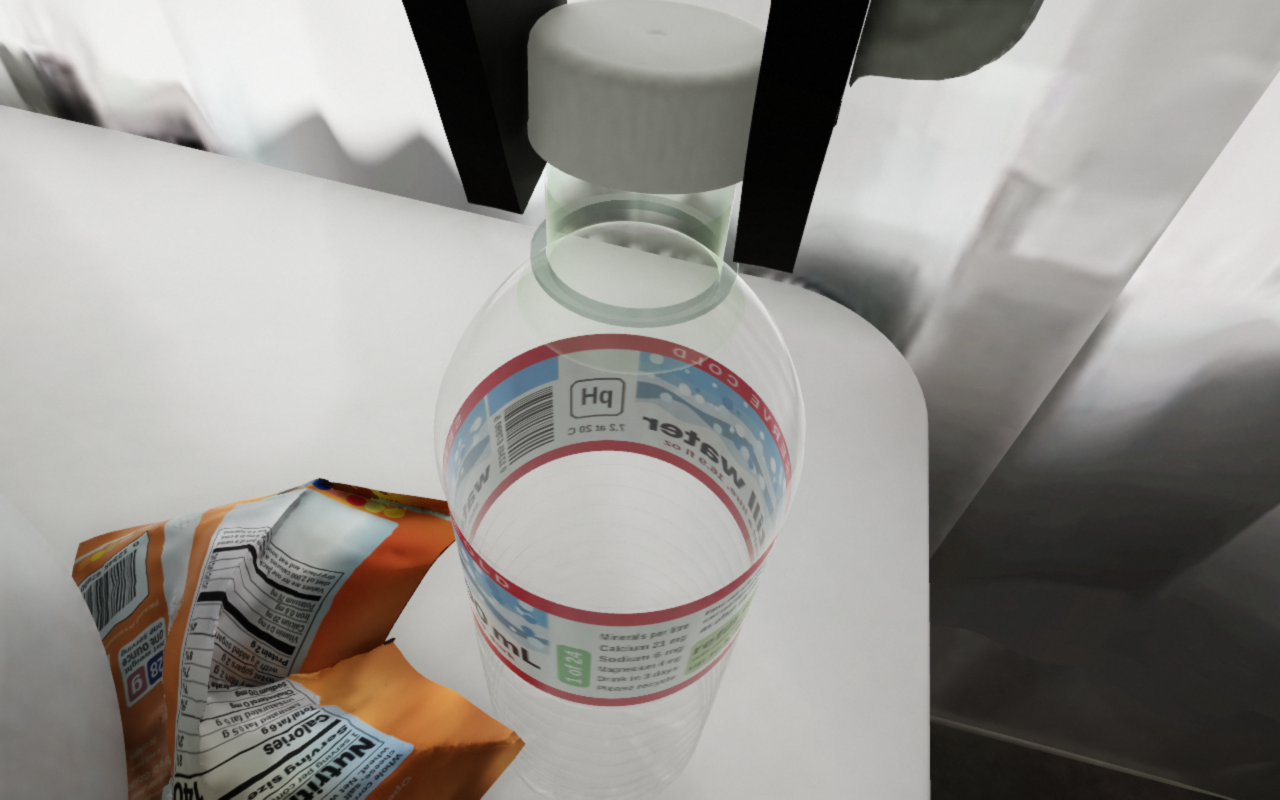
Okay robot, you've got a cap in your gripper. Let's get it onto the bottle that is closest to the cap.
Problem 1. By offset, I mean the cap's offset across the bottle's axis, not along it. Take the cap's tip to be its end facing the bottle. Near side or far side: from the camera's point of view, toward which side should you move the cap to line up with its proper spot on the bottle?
Far side
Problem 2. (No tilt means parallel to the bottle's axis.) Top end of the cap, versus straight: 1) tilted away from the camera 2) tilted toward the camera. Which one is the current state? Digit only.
1
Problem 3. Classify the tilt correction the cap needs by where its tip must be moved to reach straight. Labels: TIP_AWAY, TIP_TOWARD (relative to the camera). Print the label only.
TIP_AWAY
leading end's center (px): (648, 136)
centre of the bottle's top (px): (635, 249)
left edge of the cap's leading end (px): (529, 124)
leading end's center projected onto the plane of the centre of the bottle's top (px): (637, 260)
